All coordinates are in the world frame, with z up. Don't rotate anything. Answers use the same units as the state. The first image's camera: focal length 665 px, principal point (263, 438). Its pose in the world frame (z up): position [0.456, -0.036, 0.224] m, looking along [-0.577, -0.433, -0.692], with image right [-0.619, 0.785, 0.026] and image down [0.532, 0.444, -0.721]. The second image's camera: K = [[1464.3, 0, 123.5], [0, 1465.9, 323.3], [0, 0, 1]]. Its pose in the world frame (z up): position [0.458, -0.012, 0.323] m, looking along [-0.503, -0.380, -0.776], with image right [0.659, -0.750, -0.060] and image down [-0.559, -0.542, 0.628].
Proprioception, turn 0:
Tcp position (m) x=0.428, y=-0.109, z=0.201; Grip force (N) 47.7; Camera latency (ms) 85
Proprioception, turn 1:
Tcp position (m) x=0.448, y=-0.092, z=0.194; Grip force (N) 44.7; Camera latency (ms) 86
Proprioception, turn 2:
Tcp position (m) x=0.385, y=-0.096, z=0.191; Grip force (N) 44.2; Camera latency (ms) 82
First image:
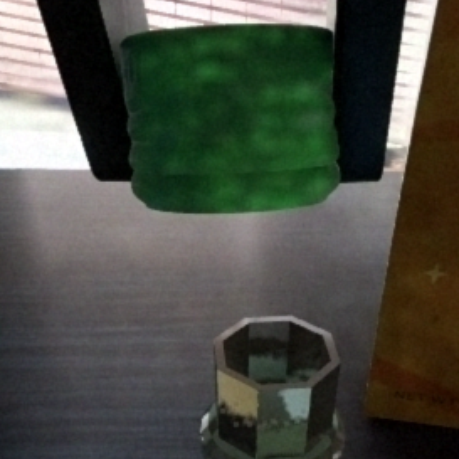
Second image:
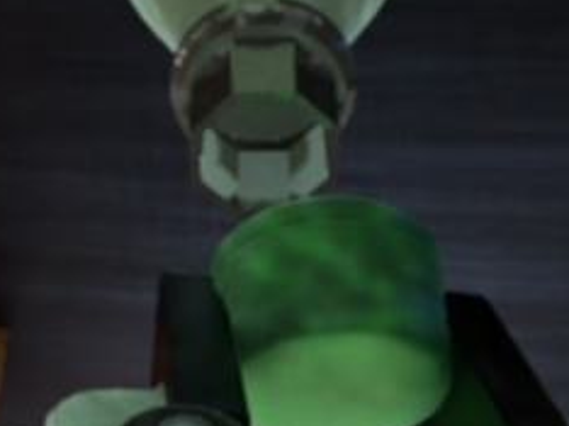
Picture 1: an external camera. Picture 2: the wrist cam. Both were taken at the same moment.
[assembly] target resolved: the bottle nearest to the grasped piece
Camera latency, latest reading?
82 ms
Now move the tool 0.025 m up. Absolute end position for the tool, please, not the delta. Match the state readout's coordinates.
x=0.385, y=-0.096, z=0.216
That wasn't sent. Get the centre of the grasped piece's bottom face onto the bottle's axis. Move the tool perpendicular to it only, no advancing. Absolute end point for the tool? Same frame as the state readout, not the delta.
x=0.378, y=-0.093, z=0.191
